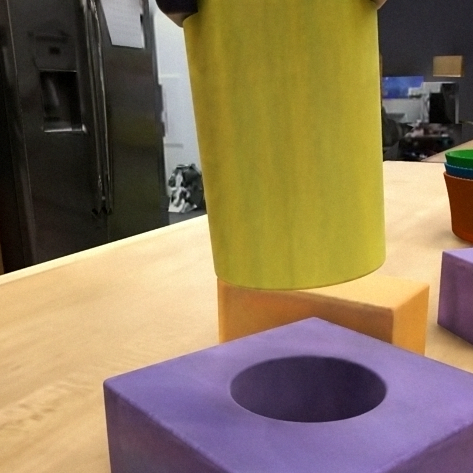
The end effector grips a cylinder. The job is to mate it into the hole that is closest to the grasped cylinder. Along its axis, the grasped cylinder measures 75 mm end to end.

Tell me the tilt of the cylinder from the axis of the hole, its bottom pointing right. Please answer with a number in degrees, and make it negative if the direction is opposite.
+5
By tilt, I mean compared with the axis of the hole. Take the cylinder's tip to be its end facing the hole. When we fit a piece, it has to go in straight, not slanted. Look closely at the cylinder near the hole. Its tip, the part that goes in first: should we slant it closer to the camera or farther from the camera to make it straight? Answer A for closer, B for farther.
A
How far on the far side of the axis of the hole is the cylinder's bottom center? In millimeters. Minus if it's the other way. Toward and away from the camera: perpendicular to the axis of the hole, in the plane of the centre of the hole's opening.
-6.8
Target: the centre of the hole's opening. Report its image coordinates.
x=307, y=384
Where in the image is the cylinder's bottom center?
x=299, y=264
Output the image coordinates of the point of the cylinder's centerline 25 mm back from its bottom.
x=290, y=150
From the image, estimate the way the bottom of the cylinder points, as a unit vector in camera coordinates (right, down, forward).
[0.09, 0.94, 0.33]
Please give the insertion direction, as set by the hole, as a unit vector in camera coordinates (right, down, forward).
[0.00, 0.95, 0.31]
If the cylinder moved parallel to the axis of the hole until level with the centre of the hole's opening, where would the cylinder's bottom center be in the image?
x=298, y=396
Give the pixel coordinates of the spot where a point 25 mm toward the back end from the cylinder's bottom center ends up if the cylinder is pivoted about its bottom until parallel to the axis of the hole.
x=301, y=149
